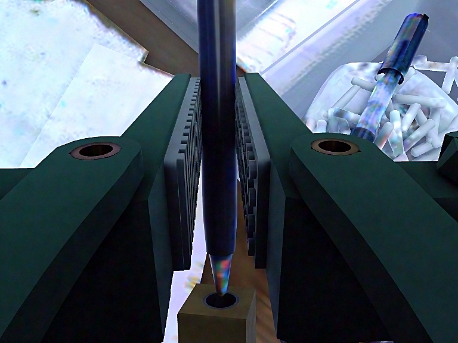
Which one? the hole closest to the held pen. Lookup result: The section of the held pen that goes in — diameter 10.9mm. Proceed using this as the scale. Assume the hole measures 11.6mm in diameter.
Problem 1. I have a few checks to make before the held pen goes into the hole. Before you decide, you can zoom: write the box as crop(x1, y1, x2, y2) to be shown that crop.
crop(130, 183, 290, 343)
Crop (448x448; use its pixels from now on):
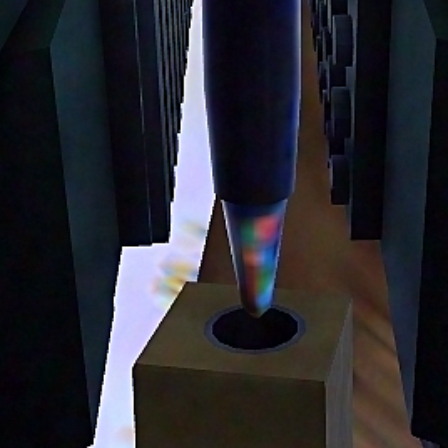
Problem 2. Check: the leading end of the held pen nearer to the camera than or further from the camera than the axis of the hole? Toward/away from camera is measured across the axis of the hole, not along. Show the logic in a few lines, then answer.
Leading end at [256, 316], hole at [255, 327]
Gap along the axis ≈ 2.5 mm
Pushed straight in, it lands at [256, 334]
Its miss has a component of 6.5 px nearer to the camera
Scale that way ≈ 3.76 px/mm
Offset = 6.5 / 3.76 = 1.7 mm
=> Nearer
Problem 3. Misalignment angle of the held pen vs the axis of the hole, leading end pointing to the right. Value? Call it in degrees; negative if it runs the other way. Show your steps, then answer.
Leading end at [256, 316]
30 mm back along its center line: [252, 102]
If it were straight, that would be at [251, 96]
The difference has a component of 1.3 px to the right
At about 7.95 px/mm, that's 1.3 / 7.95 = 0.2 mm
Its back end leans asin(0.2 / 30) = 0° that way
=> 0
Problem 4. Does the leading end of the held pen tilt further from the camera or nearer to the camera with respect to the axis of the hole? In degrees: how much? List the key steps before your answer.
If it were straight, the held pen would be seen about 62° from end-on
It's seen about 58° from end-on
Its back end leans 62 - 58 = 4° nearer to the camera, so its leading end points further from the camera
=> Further, 4°
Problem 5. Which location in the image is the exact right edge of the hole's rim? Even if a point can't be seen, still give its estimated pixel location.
[298, 326]
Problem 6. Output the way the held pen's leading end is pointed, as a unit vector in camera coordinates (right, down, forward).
[0.01, 0.97, 0.24]
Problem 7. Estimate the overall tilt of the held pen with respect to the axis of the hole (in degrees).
4°
